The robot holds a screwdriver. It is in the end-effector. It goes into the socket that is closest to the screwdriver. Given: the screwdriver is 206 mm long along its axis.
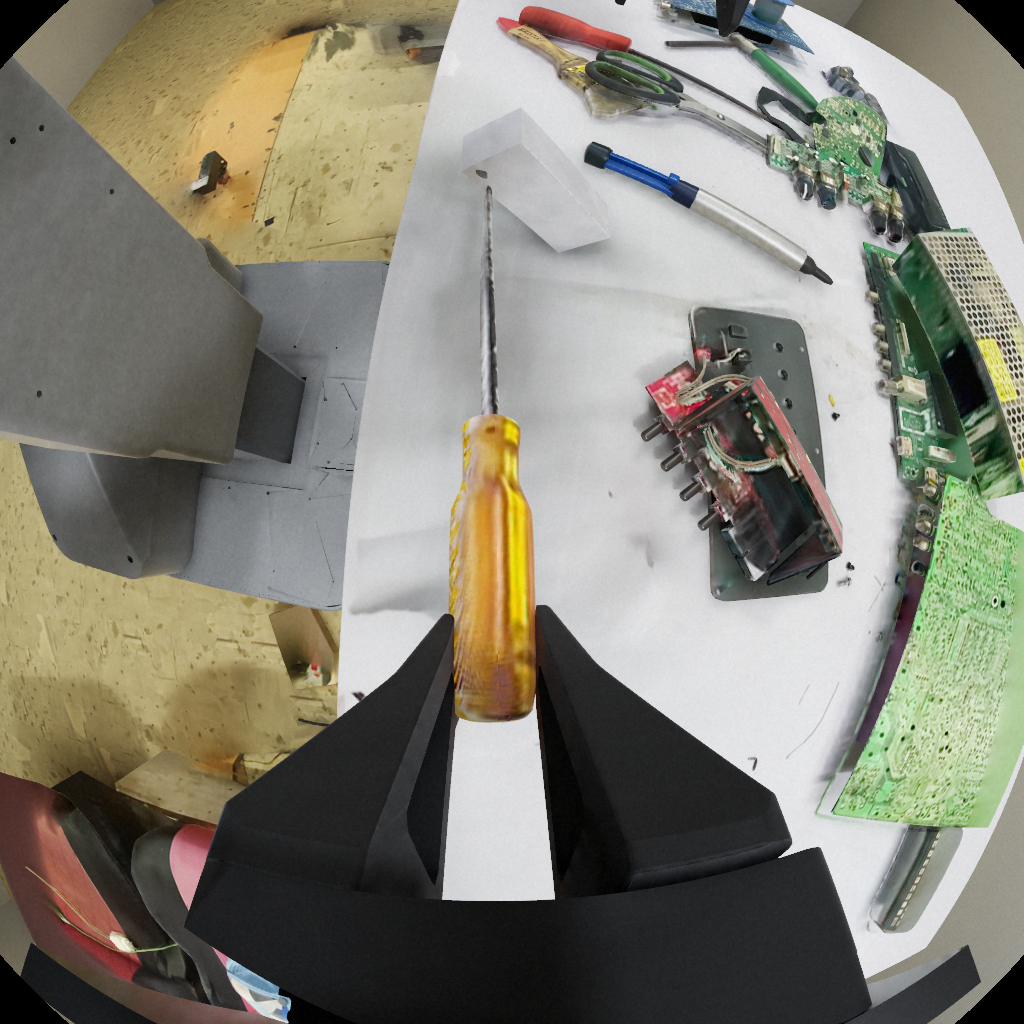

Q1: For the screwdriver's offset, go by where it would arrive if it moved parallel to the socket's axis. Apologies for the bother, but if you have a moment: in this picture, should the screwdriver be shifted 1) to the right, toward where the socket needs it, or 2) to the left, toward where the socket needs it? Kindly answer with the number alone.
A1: 2
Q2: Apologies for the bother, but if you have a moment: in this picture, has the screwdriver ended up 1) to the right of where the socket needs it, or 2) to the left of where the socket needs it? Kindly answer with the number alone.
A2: 1
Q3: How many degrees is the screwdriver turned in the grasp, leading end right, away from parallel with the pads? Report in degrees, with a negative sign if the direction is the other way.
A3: -1
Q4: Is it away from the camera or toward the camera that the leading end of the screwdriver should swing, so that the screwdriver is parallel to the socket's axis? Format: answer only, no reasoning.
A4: Toward
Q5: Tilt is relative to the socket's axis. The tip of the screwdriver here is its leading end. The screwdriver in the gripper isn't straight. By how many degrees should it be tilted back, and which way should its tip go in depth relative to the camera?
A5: 17°, tip toward the camera
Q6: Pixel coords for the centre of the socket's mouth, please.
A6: (482, 173)
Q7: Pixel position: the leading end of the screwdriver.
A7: (489, 186)
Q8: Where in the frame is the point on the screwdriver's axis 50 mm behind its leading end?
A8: (487, 253)
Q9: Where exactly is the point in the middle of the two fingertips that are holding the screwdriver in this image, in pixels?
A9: (495, 629)
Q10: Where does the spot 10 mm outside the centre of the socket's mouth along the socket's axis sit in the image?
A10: (481, 189)
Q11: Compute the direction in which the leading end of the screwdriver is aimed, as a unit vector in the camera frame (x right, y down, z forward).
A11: [-0.02, -0.95, 0.31]
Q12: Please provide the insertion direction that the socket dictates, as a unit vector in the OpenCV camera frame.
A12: [0.01, -1.00, 0.03]
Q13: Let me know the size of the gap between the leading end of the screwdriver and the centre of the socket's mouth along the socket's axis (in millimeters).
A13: 8.7 mm
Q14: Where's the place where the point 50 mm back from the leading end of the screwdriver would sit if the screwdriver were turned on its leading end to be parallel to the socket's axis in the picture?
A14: (486, 276)
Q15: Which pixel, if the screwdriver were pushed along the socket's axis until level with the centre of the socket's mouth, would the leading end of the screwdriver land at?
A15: (489, 173)
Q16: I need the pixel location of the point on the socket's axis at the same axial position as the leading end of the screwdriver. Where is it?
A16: (481, 187)
